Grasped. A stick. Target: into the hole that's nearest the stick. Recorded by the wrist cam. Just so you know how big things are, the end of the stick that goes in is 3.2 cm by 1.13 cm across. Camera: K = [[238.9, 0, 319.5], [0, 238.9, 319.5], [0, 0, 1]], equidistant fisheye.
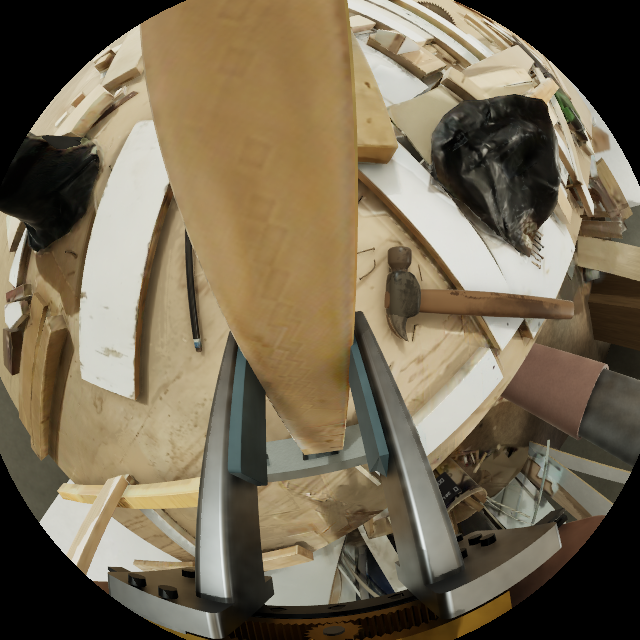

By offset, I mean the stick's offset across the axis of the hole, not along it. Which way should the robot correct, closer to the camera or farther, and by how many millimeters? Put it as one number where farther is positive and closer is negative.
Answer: +1.9 mm
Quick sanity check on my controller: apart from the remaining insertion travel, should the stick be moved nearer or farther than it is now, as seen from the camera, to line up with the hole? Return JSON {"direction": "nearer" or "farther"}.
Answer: {"direction": "farther"}
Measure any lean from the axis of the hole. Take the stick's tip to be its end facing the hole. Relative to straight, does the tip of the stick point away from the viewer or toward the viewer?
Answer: away
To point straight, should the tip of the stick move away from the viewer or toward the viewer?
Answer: toward
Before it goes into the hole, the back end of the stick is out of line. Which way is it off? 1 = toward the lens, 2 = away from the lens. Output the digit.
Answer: 1
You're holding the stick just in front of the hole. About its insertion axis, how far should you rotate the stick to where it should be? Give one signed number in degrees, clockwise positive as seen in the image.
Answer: -4°
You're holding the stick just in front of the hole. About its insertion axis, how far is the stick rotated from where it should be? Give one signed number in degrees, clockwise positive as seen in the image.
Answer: +4°
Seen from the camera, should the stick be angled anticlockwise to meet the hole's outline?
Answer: Yes
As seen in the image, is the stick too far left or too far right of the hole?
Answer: Too far right
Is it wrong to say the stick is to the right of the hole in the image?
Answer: No
